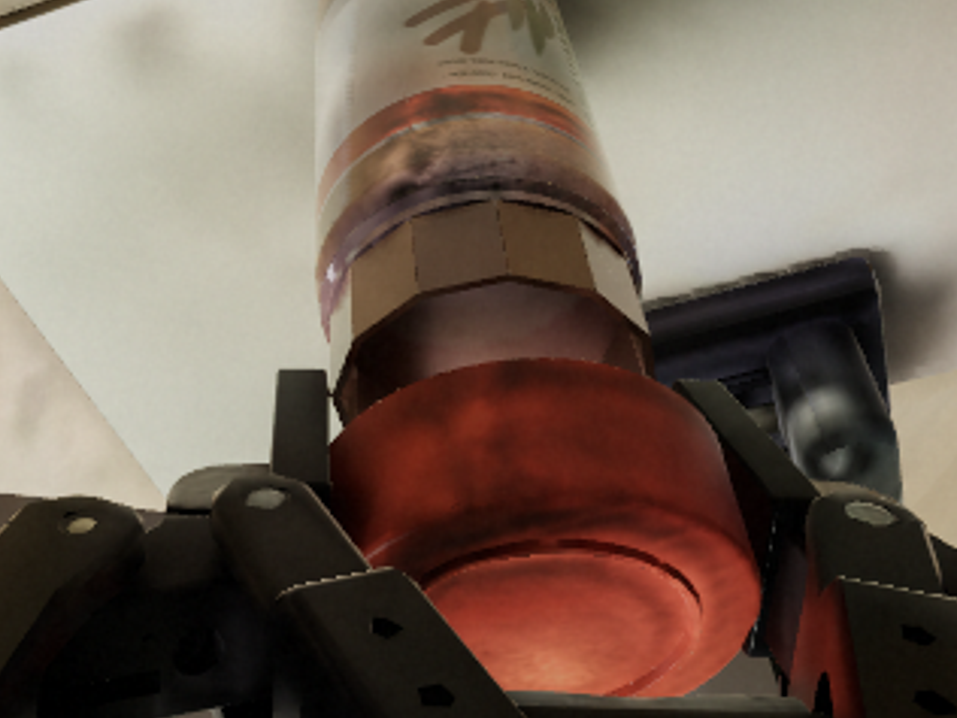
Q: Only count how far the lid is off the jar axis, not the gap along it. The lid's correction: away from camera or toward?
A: Away from the camera.
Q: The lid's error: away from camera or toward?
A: Toward the camera.
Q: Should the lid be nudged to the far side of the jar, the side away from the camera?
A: Yes
